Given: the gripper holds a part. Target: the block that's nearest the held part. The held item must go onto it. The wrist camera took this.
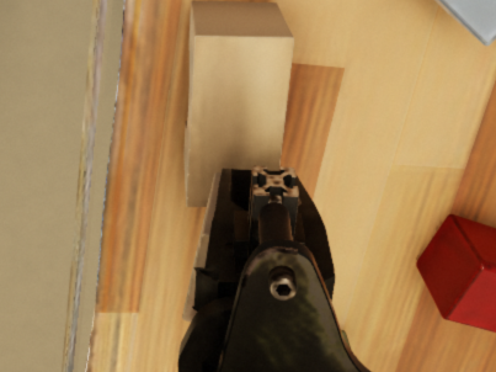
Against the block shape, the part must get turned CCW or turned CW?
CCW
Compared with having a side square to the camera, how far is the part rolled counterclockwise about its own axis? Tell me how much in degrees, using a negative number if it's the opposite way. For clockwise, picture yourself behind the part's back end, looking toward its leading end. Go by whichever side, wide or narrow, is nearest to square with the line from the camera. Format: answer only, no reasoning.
-9
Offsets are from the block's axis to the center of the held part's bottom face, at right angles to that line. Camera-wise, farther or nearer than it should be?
Farther
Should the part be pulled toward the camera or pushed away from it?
pulled
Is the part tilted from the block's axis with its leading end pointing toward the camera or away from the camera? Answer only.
Away
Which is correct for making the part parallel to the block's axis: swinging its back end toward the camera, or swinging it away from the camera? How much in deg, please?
Away, 5°
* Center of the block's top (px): x=238, y=127
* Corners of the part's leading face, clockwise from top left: x=215, y=170, x=307, y=189, x=284, y=267, x=196, y=248
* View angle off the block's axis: 34°
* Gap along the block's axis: 6 mm
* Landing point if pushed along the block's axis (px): x=248, y=207
